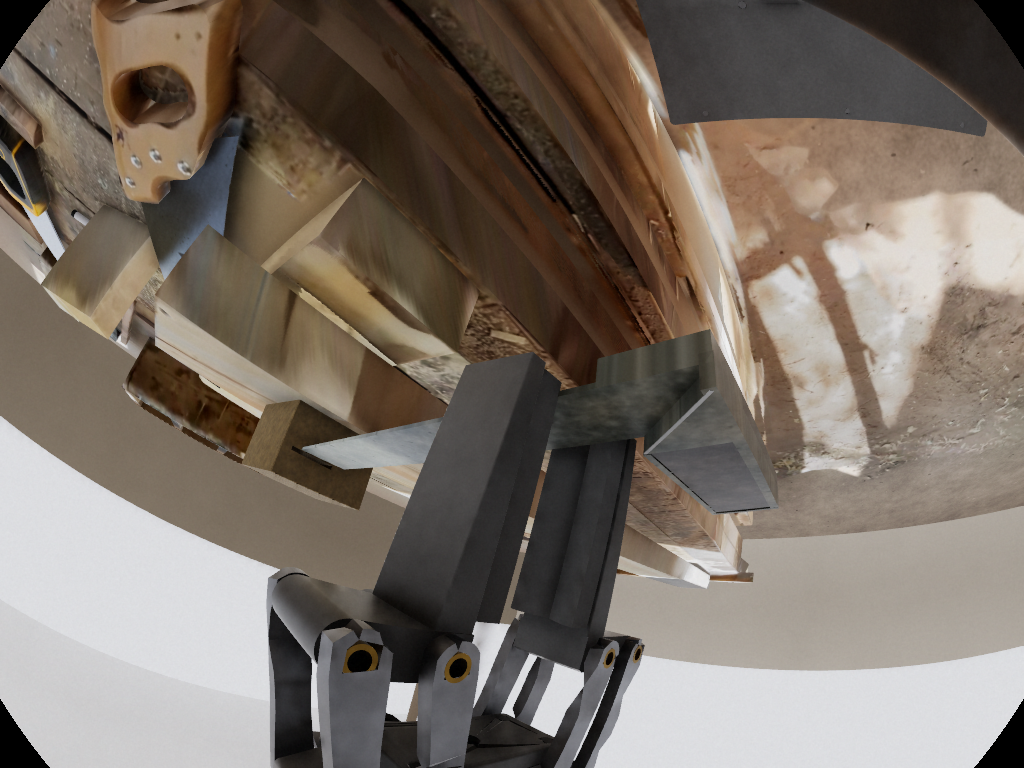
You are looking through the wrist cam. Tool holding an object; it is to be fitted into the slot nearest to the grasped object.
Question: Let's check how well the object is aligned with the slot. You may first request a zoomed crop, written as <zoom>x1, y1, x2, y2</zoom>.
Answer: <zoom>230, 380, 420, 570</zoom>
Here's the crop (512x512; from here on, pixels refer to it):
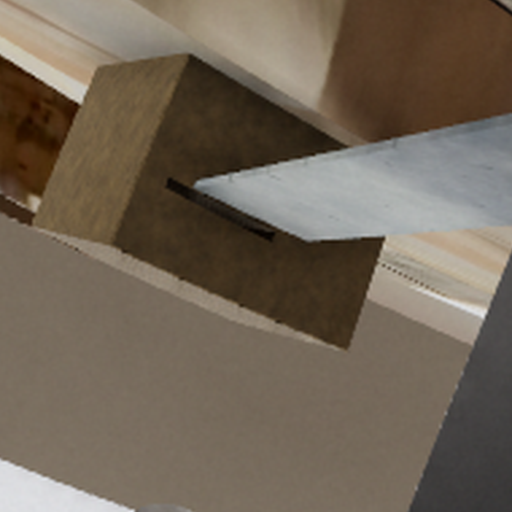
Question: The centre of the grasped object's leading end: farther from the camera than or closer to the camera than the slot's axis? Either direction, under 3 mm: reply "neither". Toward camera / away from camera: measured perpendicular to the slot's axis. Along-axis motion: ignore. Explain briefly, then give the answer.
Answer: Leading end at (252,212), slot at (221,210)
Gap along the axis ≈ 10.8 mm
Pushed straight in, it lands at (228,209)
Its miss has a component of 7.1 px farther from the camera
Scale that way ≈ 4.11 px/mm
Offset = 7.1 / 4.11 = 1.7 mm
So: neither
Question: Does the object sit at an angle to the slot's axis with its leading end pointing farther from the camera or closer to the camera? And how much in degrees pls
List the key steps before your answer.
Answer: Leading end at (252,212)
50 mm back along its center line: (365,197)
If it were straight, that would be at (391,226)
The difference has a component of 26.2 px closer to the camera
At about 4.83 px/mm, that's 26.2 / 4.83 = 5.4 mm
Its tail end leans asin(5.4 / 50) = 6° that way, so its leading end points farther from the camera
So: Farther, 6°
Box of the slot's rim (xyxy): [164, 176, 275, 242]
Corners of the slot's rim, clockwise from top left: (168,176), (275,231), (272,242), (164,187)
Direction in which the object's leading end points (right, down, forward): [-0.75, 0.20, 0.64]
